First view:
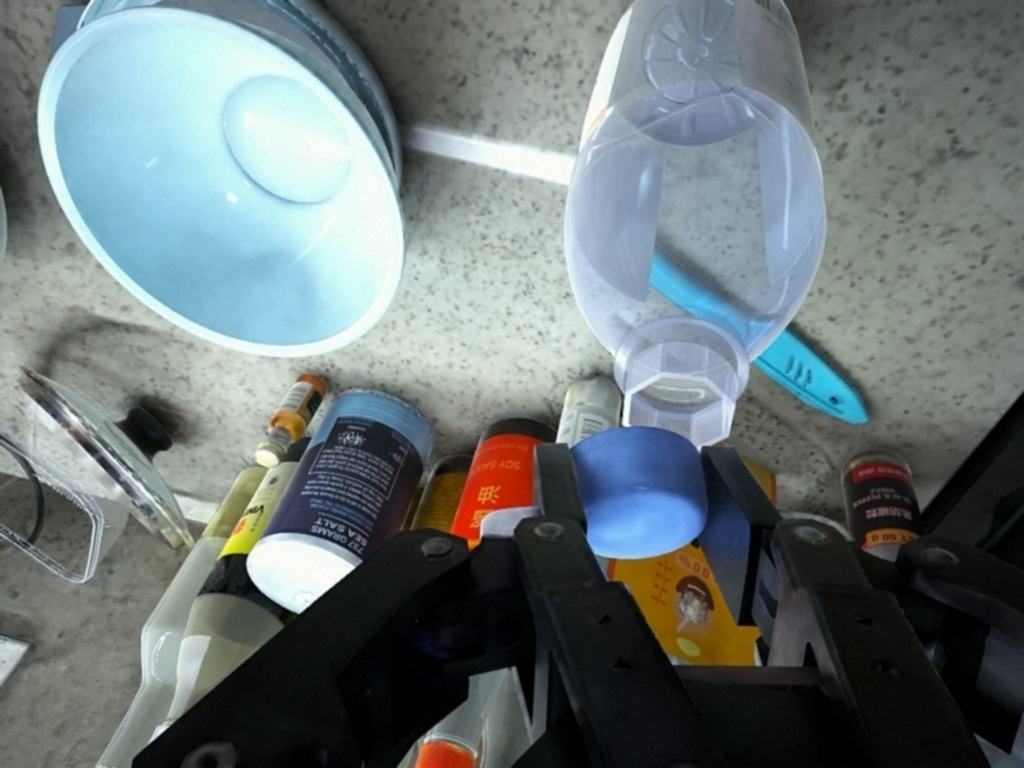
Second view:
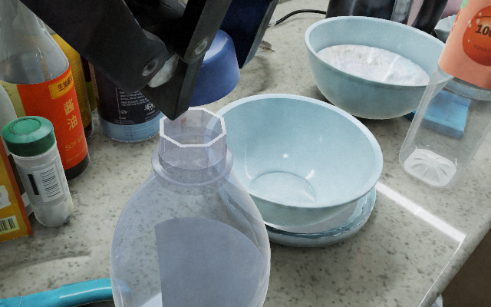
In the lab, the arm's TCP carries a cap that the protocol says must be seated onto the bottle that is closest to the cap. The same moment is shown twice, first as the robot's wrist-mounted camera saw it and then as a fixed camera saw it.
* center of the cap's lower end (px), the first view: (629, 468)
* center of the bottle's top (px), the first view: (677, 414)
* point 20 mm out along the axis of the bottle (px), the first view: (673, 479)
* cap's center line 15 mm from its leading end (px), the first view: (636, 526)
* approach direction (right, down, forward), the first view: [0.20, -0.66, 0.73]
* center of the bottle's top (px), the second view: (192, 126)
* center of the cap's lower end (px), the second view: (198, 81)
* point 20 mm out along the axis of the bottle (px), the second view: (193, 80)
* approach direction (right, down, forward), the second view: [-0.08, 0.76, 0.64]
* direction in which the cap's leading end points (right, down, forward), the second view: [0.13, 0.70, 0.70]
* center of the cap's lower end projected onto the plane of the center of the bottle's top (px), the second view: (198, 110)
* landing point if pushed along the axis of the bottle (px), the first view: (634, 426)

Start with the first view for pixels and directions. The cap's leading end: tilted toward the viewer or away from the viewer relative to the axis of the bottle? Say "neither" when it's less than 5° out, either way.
toward

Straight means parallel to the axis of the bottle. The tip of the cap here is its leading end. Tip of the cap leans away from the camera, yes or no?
No

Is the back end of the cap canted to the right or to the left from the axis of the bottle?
right

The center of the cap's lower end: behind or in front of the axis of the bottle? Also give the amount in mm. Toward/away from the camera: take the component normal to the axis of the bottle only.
behind, 5.3 mm

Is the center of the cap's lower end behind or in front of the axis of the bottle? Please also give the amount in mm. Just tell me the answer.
behind, 5.3 mm

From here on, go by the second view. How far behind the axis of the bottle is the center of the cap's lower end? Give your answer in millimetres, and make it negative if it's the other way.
+10.8
